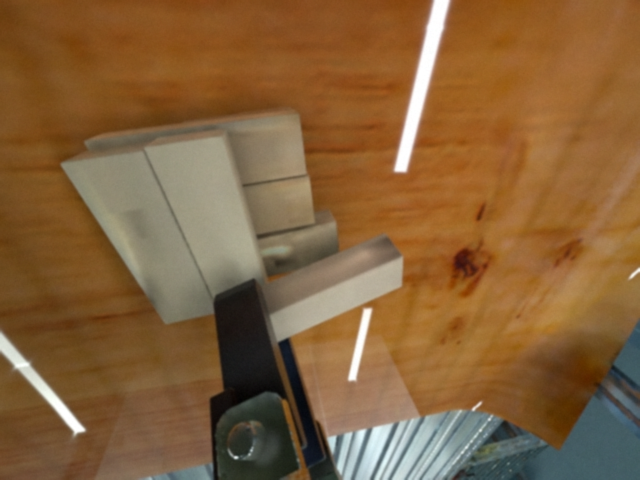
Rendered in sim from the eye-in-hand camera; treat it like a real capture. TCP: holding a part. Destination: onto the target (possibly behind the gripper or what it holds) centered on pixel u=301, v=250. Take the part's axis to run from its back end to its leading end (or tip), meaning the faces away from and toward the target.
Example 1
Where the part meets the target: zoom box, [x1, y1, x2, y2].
[160, 160, 440, 440]
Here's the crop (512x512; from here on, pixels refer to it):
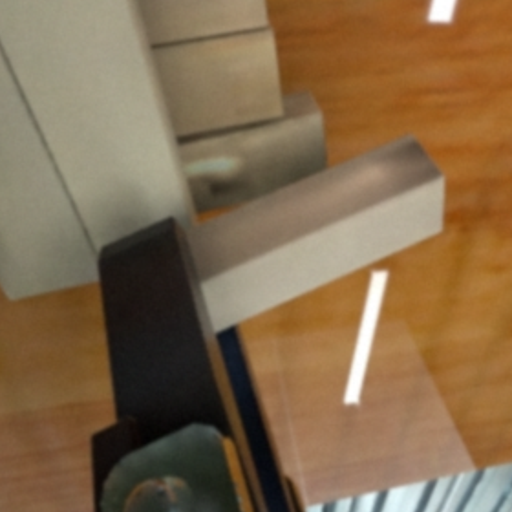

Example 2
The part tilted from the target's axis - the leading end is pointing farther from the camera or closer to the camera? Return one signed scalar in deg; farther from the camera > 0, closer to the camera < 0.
-13

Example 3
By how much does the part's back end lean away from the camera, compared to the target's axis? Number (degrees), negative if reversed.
13

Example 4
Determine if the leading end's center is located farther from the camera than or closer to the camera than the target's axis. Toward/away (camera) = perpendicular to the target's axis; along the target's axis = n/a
farther

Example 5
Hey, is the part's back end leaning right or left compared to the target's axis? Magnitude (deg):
right, 6°

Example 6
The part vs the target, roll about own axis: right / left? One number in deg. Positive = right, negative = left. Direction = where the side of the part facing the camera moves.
-9

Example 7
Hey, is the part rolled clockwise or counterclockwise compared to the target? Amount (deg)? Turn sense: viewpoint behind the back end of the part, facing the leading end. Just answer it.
counterclockwise, 9°
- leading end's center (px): (276, 221)
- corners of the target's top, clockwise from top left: (174, 145), (323, 111), (331, 183), (197, 216)
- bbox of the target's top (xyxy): [174, 111, 331, 216]
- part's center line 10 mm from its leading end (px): (289, 255)
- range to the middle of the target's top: 13.1 cm
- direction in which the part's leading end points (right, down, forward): [-0.34, -0.67, 0.66]
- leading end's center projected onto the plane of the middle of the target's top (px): (264, 176)
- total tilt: 14°
